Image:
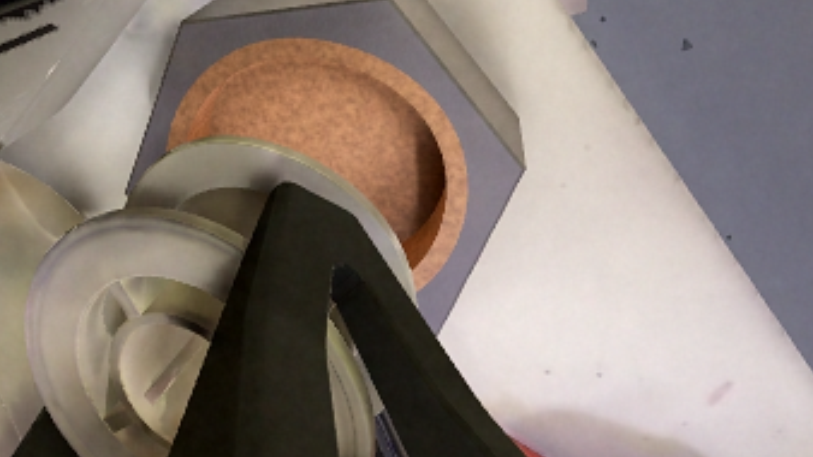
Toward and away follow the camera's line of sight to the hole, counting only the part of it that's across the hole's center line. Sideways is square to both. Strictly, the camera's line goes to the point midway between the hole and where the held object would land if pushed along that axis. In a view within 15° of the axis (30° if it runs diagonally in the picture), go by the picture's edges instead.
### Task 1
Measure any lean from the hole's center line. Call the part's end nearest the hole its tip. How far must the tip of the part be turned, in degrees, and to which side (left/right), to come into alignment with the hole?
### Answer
9.2 degrees, left
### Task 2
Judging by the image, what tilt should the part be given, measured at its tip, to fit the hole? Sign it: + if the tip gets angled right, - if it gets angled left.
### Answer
-9.2°
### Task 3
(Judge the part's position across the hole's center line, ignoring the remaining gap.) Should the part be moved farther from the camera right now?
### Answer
No
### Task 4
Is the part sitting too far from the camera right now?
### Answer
Yes
